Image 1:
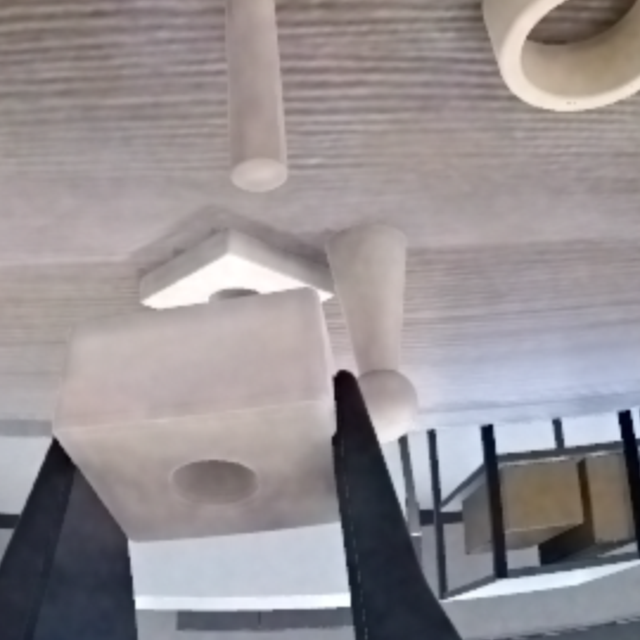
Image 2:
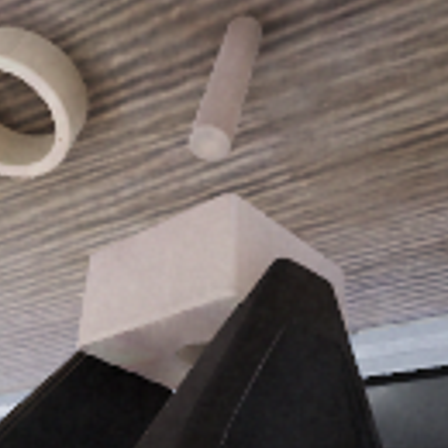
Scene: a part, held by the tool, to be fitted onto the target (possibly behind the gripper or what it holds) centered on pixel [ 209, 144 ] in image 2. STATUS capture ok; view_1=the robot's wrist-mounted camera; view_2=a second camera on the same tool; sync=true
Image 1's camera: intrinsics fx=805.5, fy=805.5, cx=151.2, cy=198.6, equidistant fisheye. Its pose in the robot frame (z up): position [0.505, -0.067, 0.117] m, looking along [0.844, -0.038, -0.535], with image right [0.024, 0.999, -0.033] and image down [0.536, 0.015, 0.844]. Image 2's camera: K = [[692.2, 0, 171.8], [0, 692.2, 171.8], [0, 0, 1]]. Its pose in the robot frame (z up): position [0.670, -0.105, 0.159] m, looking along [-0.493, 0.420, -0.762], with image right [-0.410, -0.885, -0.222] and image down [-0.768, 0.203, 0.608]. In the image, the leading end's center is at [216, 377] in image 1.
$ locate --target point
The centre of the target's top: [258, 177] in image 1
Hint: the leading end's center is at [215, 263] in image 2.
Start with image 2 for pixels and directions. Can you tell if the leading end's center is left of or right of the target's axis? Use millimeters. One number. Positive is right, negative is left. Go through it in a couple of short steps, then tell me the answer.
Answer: Leading end at [215, 263], target at [209, 144]
Gap along the axis ≈ 32.1 mm
Pushed straight on, it lands at [244, 146]
Its miss has a component of 34.6 px right
Scale that way ≈ 5.12 px/mm
Offset = 34.6 / 5.12 = 6.8 mm
Answer: 6.8
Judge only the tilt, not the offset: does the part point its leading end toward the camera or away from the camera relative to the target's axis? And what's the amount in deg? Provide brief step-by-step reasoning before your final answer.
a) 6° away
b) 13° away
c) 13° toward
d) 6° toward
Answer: Leading end at [215, 263]
10 mm back along its center line: [214, 322]
If it were straight, that would be at [204, 311]
The difference has a component of 10.0 px away from the camera
At about 4.31 px/mm, that's 10.0 / 4.31 = 2.3 mm
Its rear end leans asin(2.3 / 10) = 13° that way, so its leading end points toward the camera
Answer: c
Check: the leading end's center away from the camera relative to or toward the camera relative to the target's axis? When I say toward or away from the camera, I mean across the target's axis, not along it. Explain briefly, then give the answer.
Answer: Image 2: leading end at [215, 263], target at [209, 144]
Image 1: leading end at [216, 377], target at [258, 177]
Let g be the gap along the axis, d the offset away from image 2's camera, and s the offset to the right in image 2
s ≈ 6.8 mm
In image 2 it looks 17.8 mm out along the axis: 0.6 g + 0.8 d - 0.03 s = 17.8
In image 1 it looks 24.9 mm out along the axis: 0.83 g - 0.42 d - 0.37 s = 24.9
Solving: g = 32.2 mm, d = -1.6 mm
Answer: Toward
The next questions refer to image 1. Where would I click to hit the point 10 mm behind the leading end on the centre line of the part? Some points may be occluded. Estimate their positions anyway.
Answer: [215, 443]
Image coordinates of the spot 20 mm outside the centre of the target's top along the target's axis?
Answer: [263, 299]
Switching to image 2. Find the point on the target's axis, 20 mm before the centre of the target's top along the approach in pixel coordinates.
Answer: [188, 210]
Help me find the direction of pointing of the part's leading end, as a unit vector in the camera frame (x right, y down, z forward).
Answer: [0.06, -0.81, 0.59]
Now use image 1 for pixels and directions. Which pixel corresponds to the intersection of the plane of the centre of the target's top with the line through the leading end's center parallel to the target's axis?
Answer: [215, 167]
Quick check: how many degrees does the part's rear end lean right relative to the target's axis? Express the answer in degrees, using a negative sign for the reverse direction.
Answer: 0
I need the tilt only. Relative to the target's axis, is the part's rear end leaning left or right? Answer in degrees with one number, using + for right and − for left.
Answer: 0
